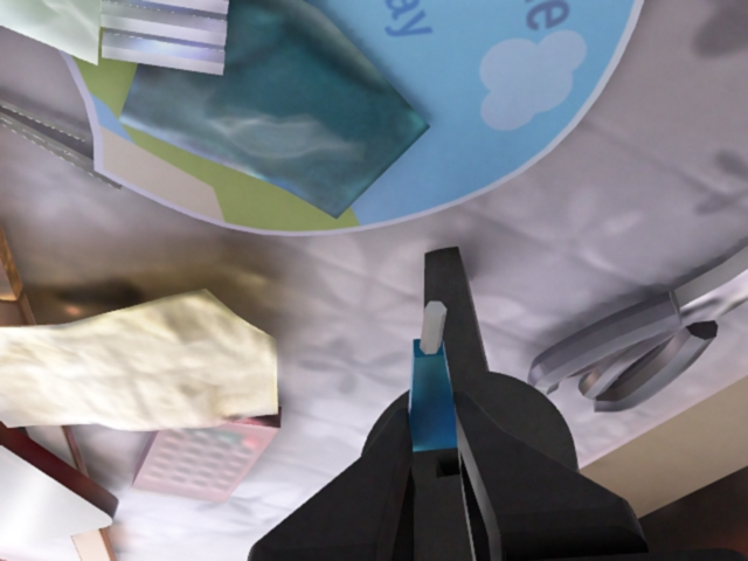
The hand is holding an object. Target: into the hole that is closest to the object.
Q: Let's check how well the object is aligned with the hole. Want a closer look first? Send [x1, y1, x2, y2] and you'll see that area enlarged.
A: [350, 270, 620, 540]
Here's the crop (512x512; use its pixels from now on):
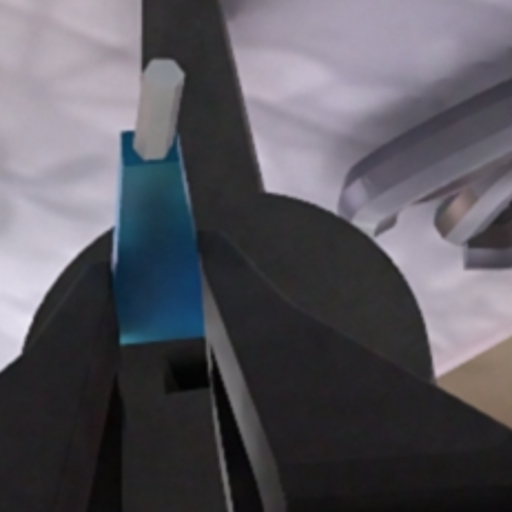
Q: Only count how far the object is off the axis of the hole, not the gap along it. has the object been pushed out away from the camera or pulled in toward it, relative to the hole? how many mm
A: pulled in toward the camera, 7.1 mm
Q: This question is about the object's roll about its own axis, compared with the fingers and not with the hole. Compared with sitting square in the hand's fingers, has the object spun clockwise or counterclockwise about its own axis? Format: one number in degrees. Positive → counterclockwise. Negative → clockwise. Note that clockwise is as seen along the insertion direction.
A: -1.1
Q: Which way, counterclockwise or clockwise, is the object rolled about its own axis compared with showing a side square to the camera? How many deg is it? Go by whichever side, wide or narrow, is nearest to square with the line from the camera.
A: 1.3 degrees counterclockwise
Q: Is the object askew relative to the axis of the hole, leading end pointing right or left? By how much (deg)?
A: 11.2 degrees left
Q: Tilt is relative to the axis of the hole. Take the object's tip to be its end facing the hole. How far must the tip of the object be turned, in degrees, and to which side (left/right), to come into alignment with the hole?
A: 11.2 degrees, right
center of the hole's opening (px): (215, 363)
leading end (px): (160, 326)
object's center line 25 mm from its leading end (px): (156, 220)
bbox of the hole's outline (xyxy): [161, 333, 271, 394]
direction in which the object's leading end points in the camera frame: [0.08, 0.66, 0.74]
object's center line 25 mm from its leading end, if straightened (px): (114, 225)
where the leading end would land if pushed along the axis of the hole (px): (201, 417)
